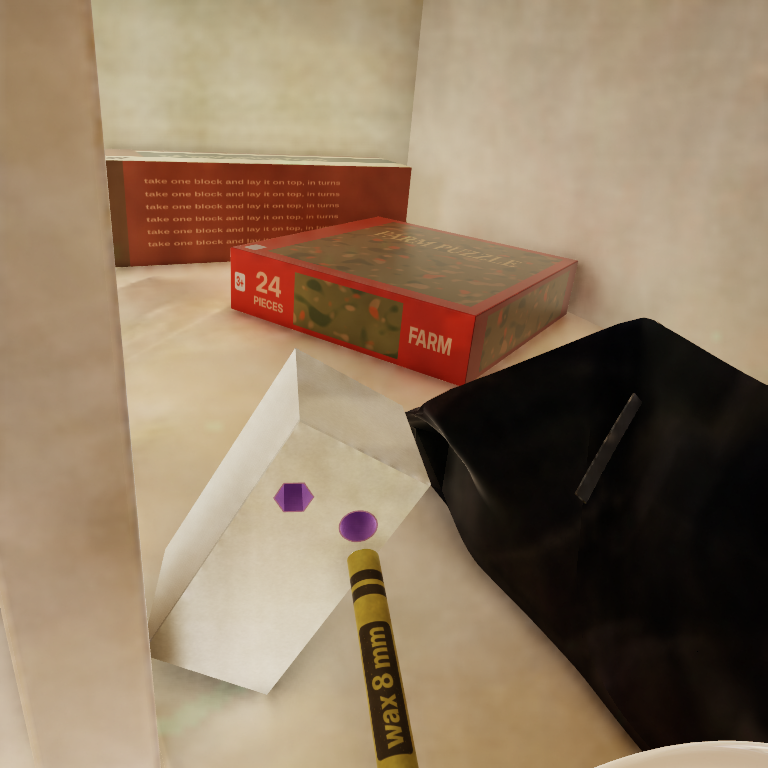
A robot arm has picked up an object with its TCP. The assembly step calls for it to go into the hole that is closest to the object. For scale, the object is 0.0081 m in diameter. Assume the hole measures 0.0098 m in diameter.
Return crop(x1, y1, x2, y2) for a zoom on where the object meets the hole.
crop(230, 500, 440, 710)
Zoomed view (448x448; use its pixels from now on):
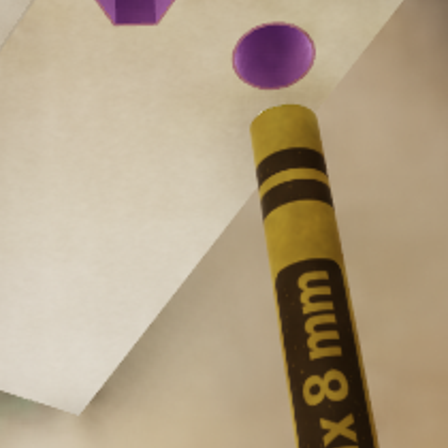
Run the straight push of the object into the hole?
Not yet. Swing the object's rear end 15° towards the camera, pivoting on its leading end. Then slide it straight in.
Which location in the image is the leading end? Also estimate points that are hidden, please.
(283, 122)
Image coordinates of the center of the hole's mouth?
(273, 56)
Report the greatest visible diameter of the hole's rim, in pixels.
78 px
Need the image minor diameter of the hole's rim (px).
62 px
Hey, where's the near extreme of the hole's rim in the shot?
(268, 25)
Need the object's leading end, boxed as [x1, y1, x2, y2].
[249, 102, 316, 142]
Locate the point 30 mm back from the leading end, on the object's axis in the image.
(324, 371)
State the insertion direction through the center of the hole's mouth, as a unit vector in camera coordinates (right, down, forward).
[-0.14, -0.43, 0.89]
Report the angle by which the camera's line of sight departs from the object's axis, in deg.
56°
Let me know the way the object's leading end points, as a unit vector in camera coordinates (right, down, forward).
[-0.17, -0.65, 0.74]
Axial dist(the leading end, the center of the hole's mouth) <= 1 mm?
no
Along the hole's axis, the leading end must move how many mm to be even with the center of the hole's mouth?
12 mm
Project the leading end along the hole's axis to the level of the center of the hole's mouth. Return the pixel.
(271, 56)
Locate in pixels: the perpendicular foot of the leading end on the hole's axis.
(285, 122)
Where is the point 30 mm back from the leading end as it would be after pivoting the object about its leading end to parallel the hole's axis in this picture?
(318, 325)
